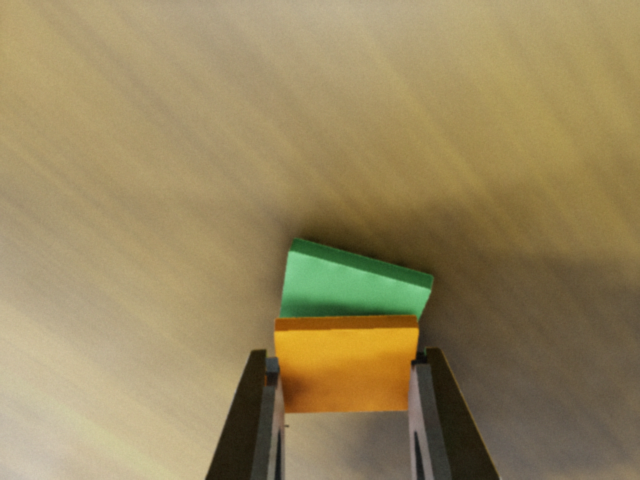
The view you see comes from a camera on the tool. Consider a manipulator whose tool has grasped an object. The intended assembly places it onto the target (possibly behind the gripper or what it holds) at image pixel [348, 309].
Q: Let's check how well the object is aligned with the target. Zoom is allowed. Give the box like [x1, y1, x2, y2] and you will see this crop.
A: [190, 200, 470, 480]
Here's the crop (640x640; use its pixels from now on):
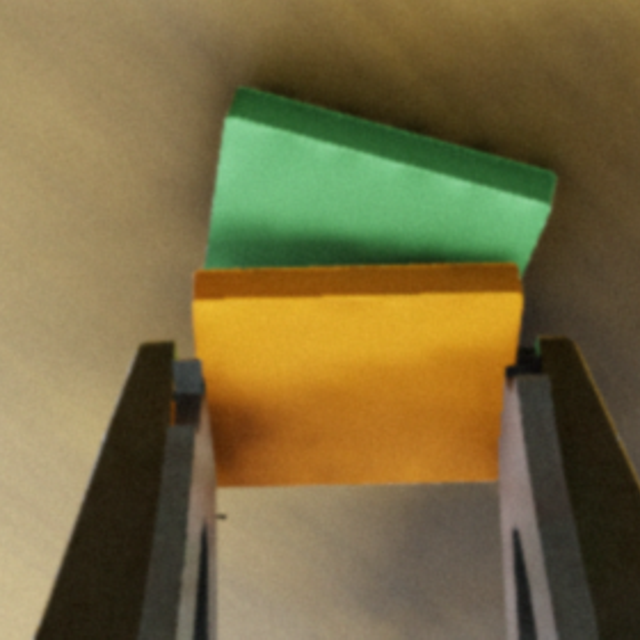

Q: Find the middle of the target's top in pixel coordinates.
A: (363, 249)

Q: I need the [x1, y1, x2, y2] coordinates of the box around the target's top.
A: [199, 116, 553, 365]

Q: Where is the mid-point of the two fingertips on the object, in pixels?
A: (355, 380)

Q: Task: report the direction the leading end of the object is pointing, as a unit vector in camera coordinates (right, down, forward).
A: [-0.02, -0.70, 0.72]

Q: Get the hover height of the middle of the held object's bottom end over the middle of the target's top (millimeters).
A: 5.6

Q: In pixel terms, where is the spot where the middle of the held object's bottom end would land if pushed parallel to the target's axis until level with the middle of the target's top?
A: (369, 305)

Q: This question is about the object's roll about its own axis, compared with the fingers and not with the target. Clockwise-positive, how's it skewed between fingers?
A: +2°

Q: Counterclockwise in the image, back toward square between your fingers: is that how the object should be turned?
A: Yes

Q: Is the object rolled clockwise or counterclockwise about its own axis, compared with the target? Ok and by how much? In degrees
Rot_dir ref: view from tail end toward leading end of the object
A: 8 degrees counterclockwise

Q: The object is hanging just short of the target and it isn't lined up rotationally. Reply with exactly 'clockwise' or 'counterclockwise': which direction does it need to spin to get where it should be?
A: clockwise

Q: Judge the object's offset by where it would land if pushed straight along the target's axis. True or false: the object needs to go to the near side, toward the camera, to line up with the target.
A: True

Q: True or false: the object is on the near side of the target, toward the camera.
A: False

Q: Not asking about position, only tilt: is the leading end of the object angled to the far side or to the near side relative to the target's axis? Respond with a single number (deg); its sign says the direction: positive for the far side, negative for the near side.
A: +10

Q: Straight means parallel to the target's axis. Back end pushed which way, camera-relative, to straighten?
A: Away from the camera.

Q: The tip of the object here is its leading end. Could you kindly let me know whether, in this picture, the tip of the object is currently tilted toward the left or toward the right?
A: The tip is tilted toward the left.

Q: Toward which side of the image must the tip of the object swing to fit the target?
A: Right

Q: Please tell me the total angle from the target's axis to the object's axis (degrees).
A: 18
